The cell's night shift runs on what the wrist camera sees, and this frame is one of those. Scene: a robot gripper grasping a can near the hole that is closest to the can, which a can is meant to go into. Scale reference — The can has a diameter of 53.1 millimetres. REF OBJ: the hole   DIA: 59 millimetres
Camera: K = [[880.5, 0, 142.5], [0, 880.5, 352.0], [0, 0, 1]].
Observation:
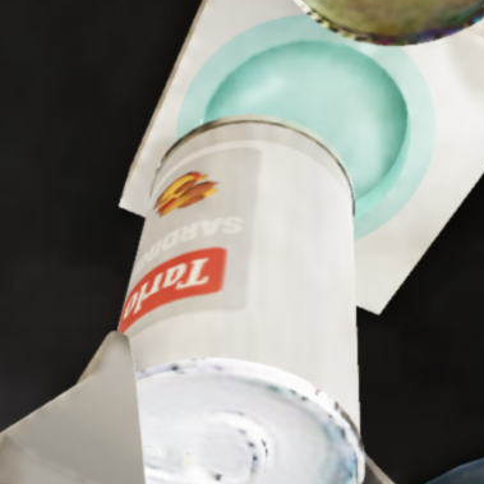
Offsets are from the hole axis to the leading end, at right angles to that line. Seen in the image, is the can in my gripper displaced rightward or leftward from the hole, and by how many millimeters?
Leftward, 13.4 mm
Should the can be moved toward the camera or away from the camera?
toward the camera
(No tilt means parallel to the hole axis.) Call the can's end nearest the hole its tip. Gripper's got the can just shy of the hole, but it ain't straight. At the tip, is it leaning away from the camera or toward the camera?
Toward
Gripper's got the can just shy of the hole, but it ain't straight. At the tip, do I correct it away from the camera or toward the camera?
Away
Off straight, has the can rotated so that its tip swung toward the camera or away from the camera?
Toward the camera
